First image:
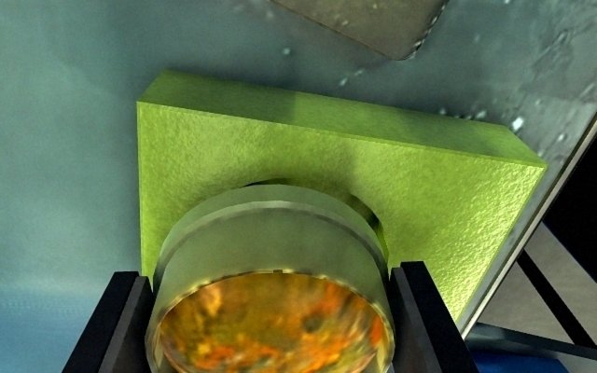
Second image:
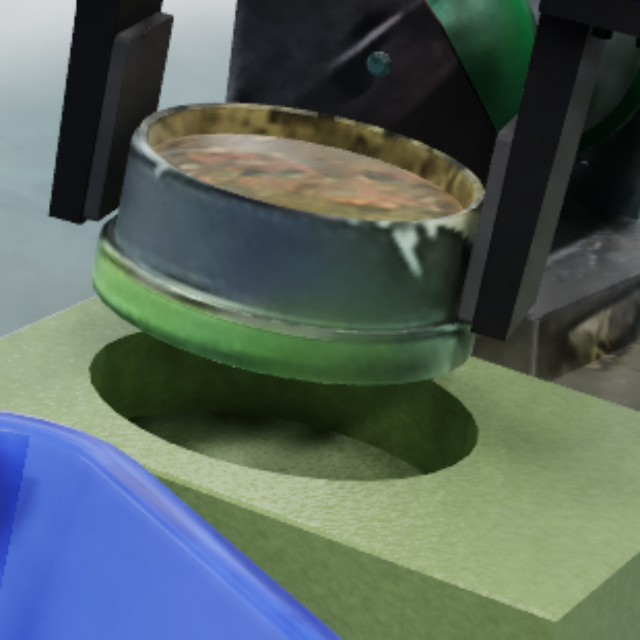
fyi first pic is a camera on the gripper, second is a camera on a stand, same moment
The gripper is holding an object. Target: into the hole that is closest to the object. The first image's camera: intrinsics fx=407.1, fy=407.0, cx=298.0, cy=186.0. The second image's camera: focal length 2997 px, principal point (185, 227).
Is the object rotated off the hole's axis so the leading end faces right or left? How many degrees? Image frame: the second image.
left, 1°

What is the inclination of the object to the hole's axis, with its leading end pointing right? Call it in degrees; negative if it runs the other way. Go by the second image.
-1

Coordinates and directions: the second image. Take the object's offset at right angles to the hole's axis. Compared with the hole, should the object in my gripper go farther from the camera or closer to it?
It should go closer to the camera.

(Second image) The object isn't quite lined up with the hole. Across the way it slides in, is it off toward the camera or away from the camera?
away

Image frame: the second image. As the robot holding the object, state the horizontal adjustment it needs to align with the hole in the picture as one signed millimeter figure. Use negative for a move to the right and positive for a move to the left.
-3.4 mm

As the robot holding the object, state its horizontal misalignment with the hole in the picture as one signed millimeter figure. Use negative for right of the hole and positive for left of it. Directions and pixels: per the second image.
+3.4 mm

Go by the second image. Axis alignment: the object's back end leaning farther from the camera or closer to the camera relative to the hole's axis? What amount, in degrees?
0°

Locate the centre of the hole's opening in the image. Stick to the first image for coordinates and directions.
(288, 263)

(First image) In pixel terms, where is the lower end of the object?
(273, 276)

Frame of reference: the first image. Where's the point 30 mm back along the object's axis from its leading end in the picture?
(272, 355)

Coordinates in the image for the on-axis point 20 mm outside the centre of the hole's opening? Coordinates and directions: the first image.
(289, 305)

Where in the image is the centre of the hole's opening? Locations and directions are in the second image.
(284, 398)

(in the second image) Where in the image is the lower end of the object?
(281, 313)

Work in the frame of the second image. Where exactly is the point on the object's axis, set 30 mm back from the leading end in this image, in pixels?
(310, 165)

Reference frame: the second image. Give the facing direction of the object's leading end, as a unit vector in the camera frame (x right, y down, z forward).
[-0.17, 0.93, 0.31]

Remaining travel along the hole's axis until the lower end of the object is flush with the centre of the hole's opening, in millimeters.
13.8 mm

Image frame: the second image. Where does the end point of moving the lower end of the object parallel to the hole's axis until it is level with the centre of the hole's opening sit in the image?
(269, 380)

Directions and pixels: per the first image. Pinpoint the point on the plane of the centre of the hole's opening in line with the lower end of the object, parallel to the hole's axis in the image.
(273, 248)
